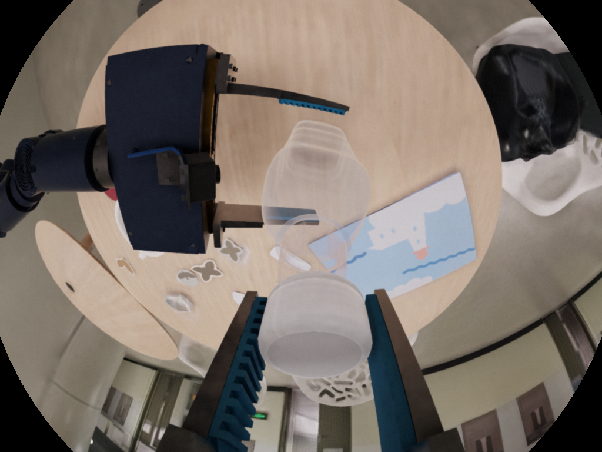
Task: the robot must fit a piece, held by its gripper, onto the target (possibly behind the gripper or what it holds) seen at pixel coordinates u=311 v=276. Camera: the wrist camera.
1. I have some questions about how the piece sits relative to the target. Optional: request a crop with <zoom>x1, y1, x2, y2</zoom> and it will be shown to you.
<zoom>230, 200, 400, 370</zoom>
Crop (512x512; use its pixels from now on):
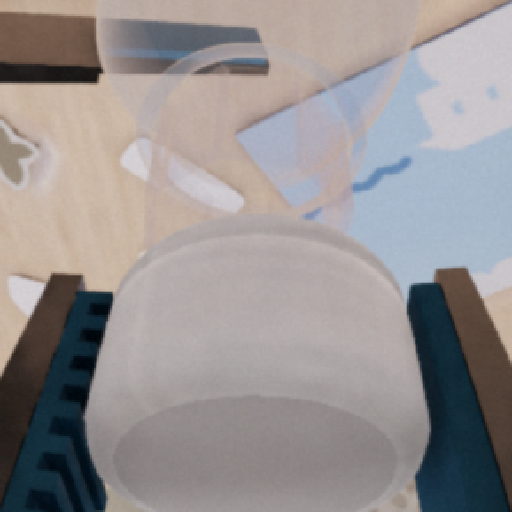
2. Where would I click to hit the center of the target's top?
(245, 231)
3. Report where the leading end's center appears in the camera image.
(259, 314)
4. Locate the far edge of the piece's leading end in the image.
(254, 396)
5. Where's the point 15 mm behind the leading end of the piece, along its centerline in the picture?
(256, 419)
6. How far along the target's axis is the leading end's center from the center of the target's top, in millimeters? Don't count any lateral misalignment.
11.7 mm
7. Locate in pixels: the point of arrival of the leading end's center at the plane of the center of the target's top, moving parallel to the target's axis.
(261, 240)
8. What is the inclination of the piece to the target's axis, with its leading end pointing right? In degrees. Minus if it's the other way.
0
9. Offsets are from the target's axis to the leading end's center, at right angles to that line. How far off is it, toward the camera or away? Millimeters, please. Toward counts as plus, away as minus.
-1.6 mm
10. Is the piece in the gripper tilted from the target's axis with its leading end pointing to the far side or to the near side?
far side
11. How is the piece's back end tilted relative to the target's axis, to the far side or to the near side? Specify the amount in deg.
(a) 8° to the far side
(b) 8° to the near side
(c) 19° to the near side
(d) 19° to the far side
b
